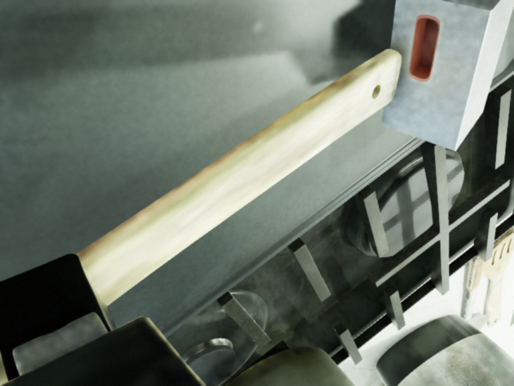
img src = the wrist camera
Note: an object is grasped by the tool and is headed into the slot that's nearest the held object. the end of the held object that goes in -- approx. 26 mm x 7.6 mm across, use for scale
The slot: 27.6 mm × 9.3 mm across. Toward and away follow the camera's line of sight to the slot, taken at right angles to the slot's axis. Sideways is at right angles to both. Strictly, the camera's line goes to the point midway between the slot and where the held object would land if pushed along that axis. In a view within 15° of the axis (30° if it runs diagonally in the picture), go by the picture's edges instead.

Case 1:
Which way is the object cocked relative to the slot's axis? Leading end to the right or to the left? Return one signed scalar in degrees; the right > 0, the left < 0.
6

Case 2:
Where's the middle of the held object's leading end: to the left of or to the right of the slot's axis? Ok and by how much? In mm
2.7 mm left

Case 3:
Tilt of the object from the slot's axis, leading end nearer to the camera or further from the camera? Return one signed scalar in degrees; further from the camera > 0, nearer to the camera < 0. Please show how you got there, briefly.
Leading end at (392, 73)
50 mm back along its center line: (330, 118)
If it were straight, that would be at (334, 134)
The difference has a component of 7.9 px nearer to the camera
At about 1.76 px/mm, that's 7.9 / 1.76 = 4.5 mm
Its rear end leans asin(4.5 / 50) = 5° that way, so its leading end points further from the camera
Final answer: 5

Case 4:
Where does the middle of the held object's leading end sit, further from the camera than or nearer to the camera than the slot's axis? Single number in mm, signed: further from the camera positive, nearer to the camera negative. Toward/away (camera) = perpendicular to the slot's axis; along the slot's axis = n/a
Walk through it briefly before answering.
Leading end at (392, 73), slot at (423, 49)
Gap along the axis ≈ 2.0 mm
Pushed straight in, it lands at (394, 71)
Its miss has a component of 35.2 px further from the camera
Scale that way ≈ 1.99 px/mm
Offset = 35.2 / 1.99 = 17.7 mm
Final answer: 17.7
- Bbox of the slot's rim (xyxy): [410, 17, 438, 78]
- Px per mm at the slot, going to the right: 2.4
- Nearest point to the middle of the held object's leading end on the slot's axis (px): (421, 51)
